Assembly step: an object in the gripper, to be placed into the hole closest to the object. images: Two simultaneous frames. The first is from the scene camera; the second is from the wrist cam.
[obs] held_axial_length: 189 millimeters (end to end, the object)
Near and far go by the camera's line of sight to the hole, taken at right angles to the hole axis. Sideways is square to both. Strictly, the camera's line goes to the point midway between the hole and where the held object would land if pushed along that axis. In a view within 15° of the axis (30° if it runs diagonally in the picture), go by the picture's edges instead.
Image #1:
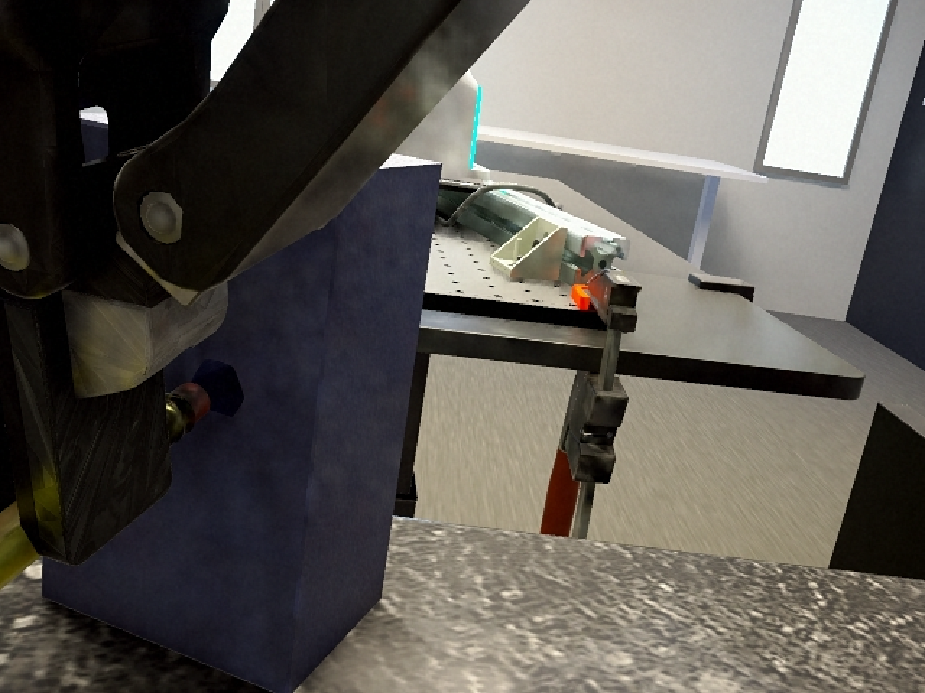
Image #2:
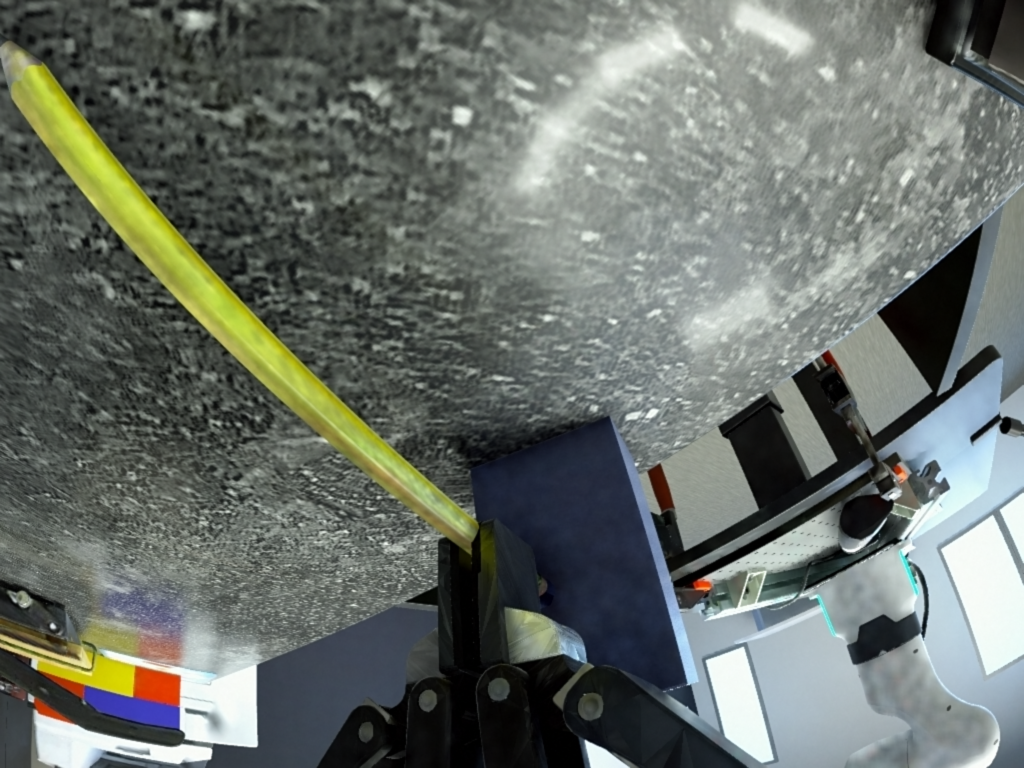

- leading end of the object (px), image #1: (196, 397)
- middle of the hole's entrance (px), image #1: (217, 390)
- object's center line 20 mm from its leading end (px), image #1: (116, 459)
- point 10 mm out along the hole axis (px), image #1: (178, 406)
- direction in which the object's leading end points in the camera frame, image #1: [0.33, -0.40, 0.86]
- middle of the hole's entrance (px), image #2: (539, 592)
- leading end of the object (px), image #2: (539, 587)
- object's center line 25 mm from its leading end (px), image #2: (497, 556)
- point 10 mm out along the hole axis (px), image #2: (527, 587)
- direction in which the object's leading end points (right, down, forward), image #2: [0.49, 0.64, 0.59]
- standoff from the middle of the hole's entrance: 3.7 mm
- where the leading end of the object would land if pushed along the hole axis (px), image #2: (543, 589)
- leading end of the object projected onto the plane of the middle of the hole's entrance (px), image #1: (209, 391)

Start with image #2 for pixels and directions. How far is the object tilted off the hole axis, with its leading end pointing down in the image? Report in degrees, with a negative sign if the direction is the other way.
+6

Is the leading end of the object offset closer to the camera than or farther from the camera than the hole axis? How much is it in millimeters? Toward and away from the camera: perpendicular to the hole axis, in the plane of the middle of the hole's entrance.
0.7 mm closer

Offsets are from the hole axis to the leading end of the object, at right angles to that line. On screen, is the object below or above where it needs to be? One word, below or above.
above

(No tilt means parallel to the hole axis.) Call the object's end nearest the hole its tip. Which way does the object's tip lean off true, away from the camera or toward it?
Toward

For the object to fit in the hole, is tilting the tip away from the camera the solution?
Yes

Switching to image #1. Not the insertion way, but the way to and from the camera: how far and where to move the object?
1.6 mm closer to the camera

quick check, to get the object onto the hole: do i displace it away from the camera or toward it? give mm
toward the camera, 1.6 mm
